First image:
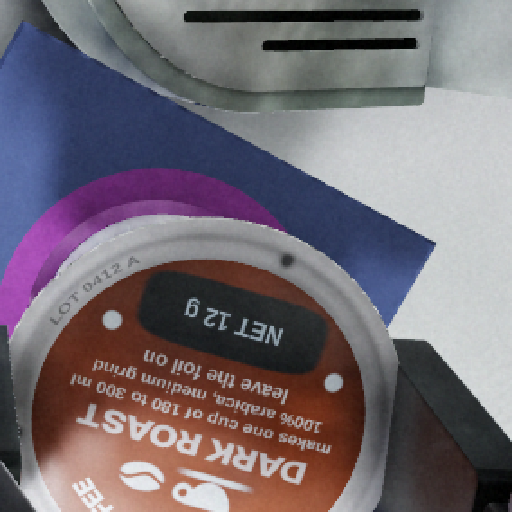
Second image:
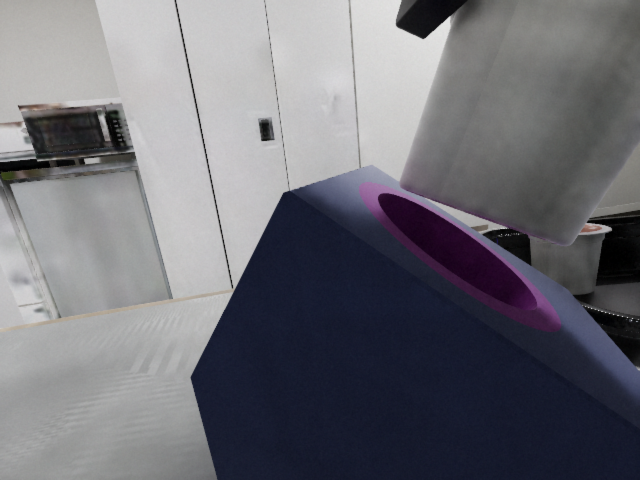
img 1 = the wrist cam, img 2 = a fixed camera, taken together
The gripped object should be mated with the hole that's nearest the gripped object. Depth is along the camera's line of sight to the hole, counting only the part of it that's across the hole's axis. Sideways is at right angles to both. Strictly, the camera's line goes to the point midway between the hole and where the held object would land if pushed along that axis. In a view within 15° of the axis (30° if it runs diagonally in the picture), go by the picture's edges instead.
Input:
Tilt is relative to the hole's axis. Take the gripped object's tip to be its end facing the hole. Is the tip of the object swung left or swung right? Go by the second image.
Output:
It's swung right.

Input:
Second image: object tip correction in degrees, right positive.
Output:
-14

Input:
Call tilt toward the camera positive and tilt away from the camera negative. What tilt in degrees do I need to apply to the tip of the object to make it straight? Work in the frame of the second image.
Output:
-7°
